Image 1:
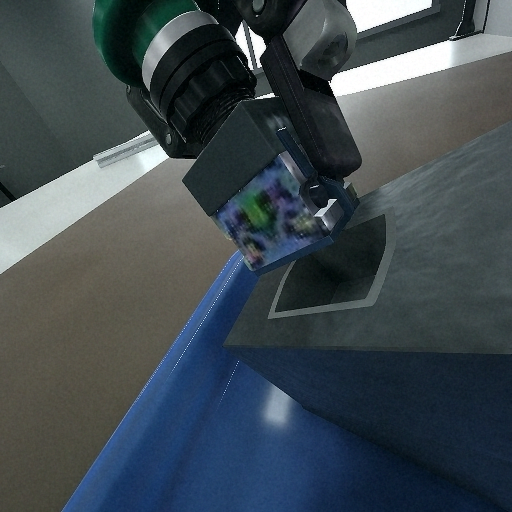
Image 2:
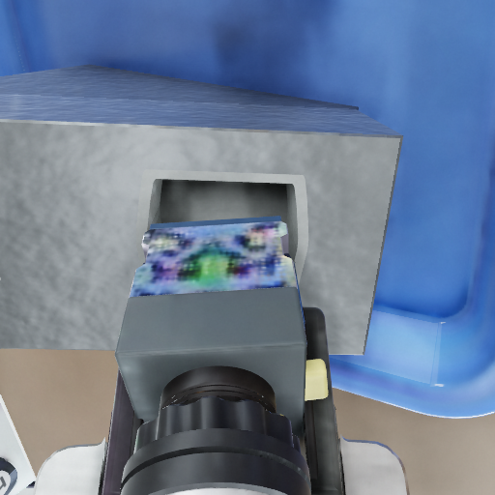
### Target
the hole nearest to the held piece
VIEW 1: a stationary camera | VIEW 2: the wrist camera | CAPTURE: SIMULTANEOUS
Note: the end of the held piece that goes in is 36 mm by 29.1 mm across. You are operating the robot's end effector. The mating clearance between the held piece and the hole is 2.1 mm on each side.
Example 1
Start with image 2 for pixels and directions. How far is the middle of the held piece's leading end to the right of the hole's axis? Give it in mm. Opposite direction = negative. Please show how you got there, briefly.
Leading end at (221, 265), hole at (222, 241)
Gap along the axis ≈ 10.5 mm
Pushed straight in, it lands at (221, 248)
Its miss has a component of 0.9 px to the left
Scale that way ≈ 3.75 px/mm
Offset = 0.9 / 3.75 = 0.2 mm
Answer: -0.2
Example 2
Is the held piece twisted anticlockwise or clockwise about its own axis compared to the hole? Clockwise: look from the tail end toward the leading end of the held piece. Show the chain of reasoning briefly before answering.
Across its leading end, its midline runs from (151, 270) to (291, 261)
Matched to the hole, that would run from (150, 264) to (290, 267)
So it's rolled about 6° anticlockwise
Answer: Anticlockwise
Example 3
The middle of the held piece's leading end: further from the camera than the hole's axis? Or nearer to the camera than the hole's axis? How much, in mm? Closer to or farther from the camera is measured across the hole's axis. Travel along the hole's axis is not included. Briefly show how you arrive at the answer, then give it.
Image 2: leading end at (221, 265), hole at (222, 241)
Image 1: leading end at (308, 240), hole at (326, 265)
Let g be the gap along the axis, d the offset away from image 2's camera, and s the offset to the right in image 2
s ≈ -0.2 mm
In image 2 it looks 5.9 mm out along the axis: 0.39 g + 0.92 d = 5.9
In image 1 it looks 9.8 mm out along the axis: 0.87 g + 0.35 d + 0.35 s = 9.8
Solving: g = 10.6 mm, d = 1.9 mm
Answer: 1.9 mm further
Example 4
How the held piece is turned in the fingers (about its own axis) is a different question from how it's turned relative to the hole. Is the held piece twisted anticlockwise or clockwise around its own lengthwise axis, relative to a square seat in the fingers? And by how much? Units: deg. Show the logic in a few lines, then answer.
Across its leading end, its midline runs from (151, 270) to (291, 261)
Square in the fingers, that would run from (150, 266) to (290, 265)
So it's rolled about 4° anticlockwise
Answer: 4 degrees anticlockwise
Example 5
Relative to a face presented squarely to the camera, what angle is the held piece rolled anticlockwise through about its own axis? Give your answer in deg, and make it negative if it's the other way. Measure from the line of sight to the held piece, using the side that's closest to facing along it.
+6
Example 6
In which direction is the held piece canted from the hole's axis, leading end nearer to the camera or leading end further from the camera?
Nearer
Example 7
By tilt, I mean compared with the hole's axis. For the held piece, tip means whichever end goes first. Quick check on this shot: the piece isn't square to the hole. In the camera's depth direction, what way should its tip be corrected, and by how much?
Away from the camera, 14°
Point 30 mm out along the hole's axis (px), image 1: (263, 201)
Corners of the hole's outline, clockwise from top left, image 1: (300, 248), (392, 210), (375, 297), (269, 313)
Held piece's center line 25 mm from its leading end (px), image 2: (219, 344)
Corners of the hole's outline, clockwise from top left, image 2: (144, 178), (303, 184), (292, 298), (149, 294)
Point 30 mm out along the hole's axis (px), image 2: (220, 298)
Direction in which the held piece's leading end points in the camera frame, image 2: [-0.03, -0.61, 0.79]
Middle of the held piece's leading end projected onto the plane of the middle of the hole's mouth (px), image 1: (328, 261)
